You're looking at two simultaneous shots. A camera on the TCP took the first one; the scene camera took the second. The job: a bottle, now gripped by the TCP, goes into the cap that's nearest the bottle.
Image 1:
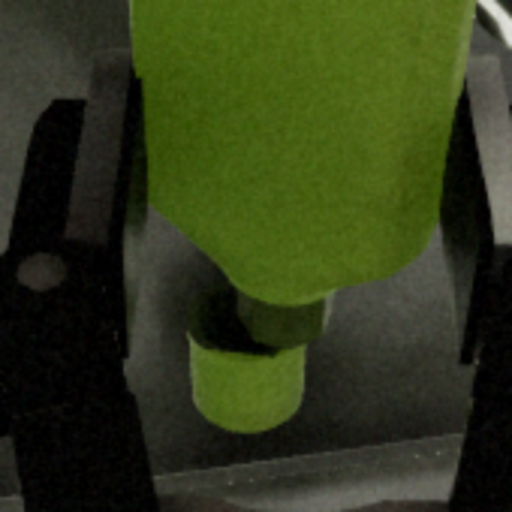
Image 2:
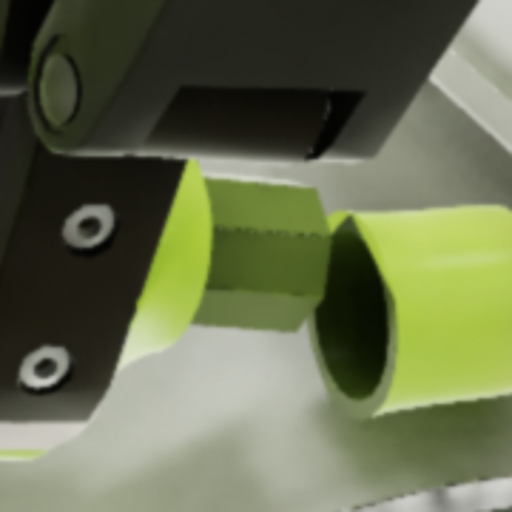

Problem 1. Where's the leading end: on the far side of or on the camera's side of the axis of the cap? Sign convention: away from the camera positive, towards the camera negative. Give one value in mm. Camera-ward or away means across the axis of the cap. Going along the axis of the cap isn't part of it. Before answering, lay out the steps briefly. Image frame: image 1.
Image 1: leading end at [284, 311], cap at [247, 318]
Image 2: leading end at [291, 256], cap at [350, 315]
Let g be the gap along the axis, d the offset away from image 1's camera, and s the offset to the right in image 1
s ≈ 5.7 mm
In image 1 it looks 1.0 mm out along the axis: 0.74 g + 0.67 d - 0.01 s = 1.0
In image 2 it looks -6.1 mm across the axis (down is positive): 0.77 d - 0.64 s = -6.1
Solving: g = 4.3 mm, d = -3.2 mm
Final answer: -3.2

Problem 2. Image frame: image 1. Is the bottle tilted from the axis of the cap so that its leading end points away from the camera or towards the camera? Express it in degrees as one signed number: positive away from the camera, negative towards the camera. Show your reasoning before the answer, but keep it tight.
If it were straight, the bottle would be seen about 48° from end-on
It's seen about 37° from end-on
Its rear end leans 48 - 37 = 11° towards the camera, so its leading end points away from the camera
Final answer: +11

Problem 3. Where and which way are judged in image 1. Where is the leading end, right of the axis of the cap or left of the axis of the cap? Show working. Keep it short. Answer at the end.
Leading end at [284, 311], cap at [247, 318]
Gap along the axis ≈ 4.3 mm
Pushed straight in, it lands at [284, 332]
Its miss has a component of 36.6 px right
Scale that way ≈ 6.37 px/mm
Offset = 36.6 / 6.37 = 5.7 mm
Final answer: right

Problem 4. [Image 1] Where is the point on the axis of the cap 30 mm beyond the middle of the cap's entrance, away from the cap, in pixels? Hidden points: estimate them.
[247, 164]

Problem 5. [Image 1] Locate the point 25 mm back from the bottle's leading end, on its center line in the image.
[289, 204]

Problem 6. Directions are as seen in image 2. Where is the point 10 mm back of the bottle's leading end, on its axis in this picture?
[198, 248]

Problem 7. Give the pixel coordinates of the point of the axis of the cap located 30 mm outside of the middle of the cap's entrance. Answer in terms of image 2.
[52, 347]

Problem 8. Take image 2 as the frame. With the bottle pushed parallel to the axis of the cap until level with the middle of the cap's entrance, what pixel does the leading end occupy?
[332, 252]

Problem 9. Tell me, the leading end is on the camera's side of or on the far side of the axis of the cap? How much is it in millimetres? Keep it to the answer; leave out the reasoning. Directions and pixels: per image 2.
2.5 mm to the far side

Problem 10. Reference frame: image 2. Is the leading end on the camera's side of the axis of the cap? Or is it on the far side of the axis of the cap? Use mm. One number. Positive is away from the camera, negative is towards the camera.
+2.5
